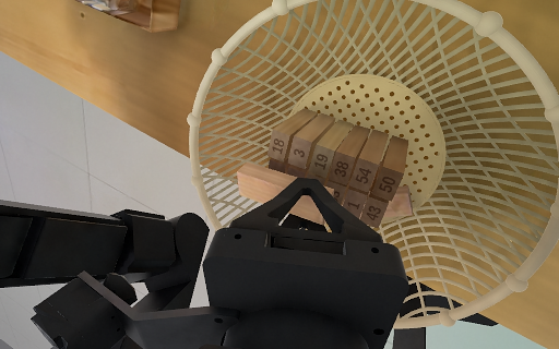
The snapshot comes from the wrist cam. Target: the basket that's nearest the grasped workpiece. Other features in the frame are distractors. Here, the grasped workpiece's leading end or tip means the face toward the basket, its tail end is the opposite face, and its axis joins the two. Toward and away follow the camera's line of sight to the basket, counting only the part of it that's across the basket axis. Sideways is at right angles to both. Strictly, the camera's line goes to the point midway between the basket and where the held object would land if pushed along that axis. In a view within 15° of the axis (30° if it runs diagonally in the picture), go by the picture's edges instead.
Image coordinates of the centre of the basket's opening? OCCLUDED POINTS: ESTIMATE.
(335, 193)

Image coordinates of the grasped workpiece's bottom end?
(288, 186)

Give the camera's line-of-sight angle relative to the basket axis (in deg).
31.2 deg

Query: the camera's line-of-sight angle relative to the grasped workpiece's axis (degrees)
45.5 deg

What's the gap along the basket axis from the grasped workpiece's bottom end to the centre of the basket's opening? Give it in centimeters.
0.63 cm

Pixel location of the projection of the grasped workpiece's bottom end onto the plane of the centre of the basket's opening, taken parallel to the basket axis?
(291, 182)

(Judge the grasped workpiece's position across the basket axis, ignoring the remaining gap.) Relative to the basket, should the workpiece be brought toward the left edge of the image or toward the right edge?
It should be brought toward the right edge.

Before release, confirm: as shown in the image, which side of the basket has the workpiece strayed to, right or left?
Left

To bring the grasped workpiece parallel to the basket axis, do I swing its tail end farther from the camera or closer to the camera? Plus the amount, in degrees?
closer, 10.4 deg

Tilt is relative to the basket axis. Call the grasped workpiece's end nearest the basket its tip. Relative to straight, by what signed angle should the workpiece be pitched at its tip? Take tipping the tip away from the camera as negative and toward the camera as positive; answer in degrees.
-10.4°
